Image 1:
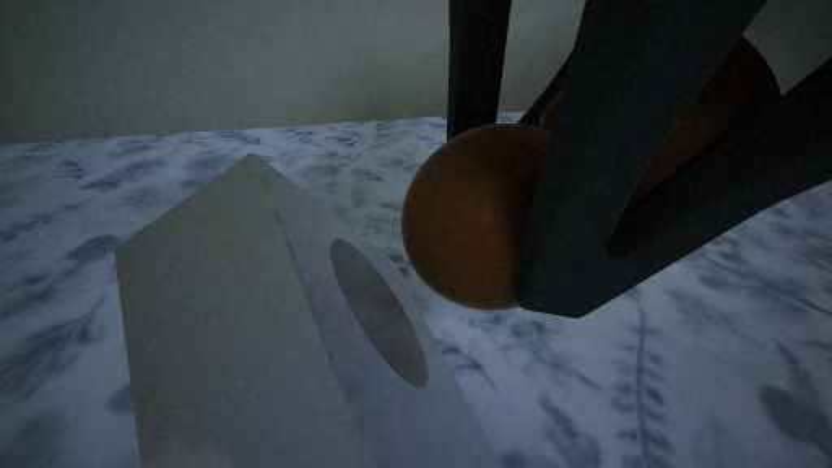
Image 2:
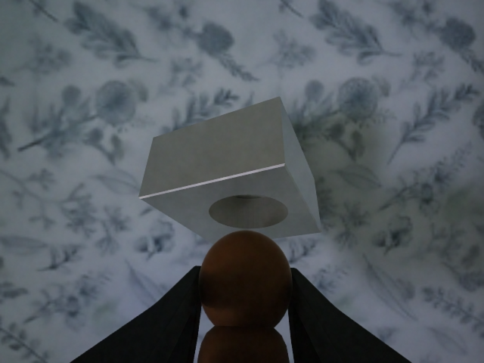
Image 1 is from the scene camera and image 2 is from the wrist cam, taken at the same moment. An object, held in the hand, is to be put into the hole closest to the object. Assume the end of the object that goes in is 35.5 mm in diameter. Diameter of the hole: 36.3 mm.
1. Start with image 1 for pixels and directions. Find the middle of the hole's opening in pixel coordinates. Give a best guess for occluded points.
(382, 309)
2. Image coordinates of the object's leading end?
(412, 266)
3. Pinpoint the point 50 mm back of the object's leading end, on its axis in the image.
(635, 137)
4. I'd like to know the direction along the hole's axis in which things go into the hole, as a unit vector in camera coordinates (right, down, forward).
[-0.83, 0.54, 0.11]
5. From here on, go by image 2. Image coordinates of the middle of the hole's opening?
(248, 213)
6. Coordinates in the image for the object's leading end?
(246, 232)
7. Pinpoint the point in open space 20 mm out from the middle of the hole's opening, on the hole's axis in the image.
(248, 257)
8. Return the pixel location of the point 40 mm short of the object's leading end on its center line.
(244, 343)
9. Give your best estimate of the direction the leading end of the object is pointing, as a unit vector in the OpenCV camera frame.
[0.03, -0.88, 0.48]
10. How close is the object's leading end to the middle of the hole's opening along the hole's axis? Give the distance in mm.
11.4 mm
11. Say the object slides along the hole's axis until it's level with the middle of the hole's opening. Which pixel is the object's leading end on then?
(246, 207)
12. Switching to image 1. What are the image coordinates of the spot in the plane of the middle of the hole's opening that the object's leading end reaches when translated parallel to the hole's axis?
(366, 295)
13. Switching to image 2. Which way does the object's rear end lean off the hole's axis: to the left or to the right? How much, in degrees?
Left, 1 degree
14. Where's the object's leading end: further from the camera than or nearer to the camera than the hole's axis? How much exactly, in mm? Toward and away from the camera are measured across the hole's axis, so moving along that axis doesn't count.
Nearer, 6.3 mm
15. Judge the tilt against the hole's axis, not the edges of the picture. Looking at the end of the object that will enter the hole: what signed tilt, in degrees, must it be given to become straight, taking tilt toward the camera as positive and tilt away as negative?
-3°
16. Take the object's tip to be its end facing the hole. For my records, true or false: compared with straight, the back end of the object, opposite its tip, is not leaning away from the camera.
False
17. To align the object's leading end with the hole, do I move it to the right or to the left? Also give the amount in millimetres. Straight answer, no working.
Right, 0.8 mm
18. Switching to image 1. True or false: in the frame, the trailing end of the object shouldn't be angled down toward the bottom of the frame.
True
